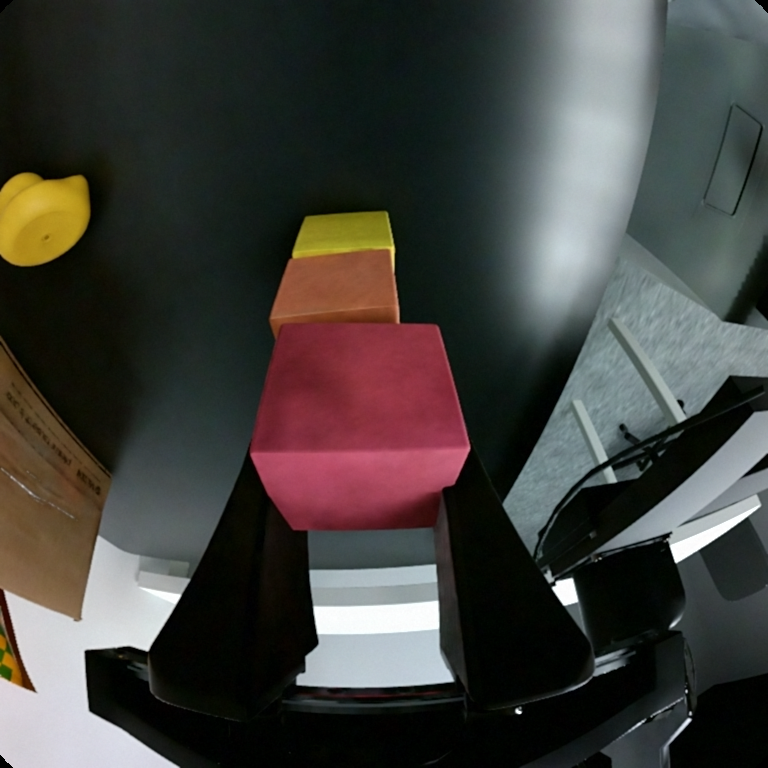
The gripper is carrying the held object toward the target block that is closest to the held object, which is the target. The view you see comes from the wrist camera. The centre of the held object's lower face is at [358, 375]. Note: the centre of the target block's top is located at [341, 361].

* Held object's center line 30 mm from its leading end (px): [359, 479]
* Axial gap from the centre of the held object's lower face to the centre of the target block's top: 11 mm
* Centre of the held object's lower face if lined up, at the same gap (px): [339, 389]
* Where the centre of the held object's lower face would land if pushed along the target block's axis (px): [358, 347]

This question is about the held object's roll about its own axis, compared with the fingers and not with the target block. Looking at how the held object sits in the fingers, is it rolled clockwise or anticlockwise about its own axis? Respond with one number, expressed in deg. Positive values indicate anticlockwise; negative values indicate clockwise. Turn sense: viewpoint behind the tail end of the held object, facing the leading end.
-7

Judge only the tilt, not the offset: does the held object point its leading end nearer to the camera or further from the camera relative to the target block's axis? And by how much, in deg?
0°

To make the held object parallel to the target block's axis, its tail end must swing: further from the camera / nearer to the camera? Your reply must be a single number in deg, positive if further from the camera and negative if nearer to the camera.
0

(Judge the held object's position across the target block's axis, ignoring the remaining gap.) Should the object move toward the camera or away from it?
away

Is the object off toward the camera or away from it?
toward

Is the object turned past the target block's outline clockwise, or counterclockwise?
clockwise
